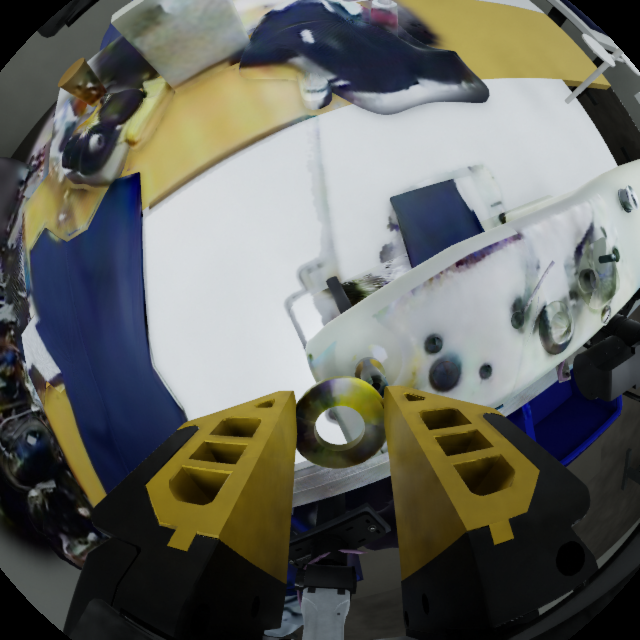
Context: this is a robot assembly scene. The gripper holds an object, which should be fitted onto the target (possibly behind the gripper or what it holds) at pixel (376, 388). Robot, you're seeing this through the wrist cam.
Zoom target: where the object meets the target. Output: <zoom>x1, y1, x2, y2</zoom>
<zoom>260, 330, 430, 500</zoom>
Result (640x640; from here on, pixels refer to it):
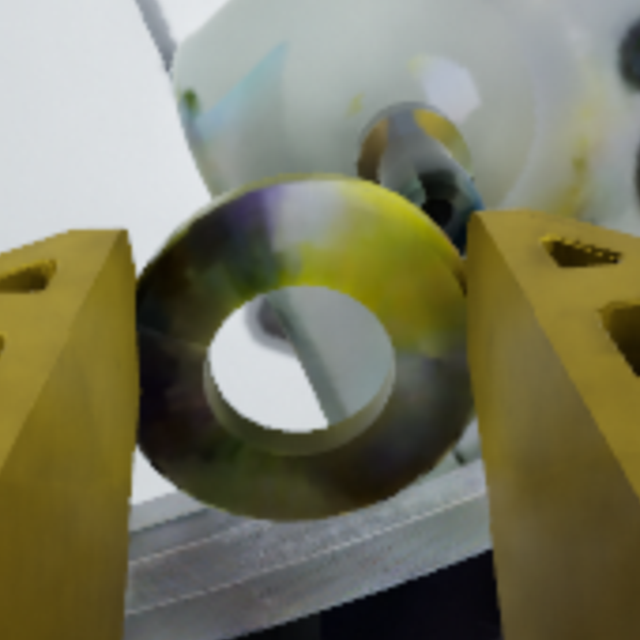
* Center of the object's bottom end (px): (296, 349)
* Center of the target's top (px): (438, 221)
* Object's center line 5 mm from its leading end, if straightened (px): (296, 369)
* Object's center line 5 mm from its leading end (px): (296, 371)
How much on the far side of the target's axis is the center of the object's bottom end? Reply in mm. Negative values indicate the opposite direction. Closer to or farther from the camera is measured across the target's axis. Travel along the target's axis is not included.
5.4
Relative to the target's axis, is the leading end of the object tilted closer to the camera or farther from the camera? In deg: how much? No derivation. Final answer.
2 degrees closer
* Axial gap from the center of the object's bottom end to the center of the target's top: 15.1 mm
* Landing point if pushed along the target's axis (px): (297, 297)
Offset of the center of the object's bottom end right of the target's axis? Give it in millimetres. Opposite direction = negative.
-16.9
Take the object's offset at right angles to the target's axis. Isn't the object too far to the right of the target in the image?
No
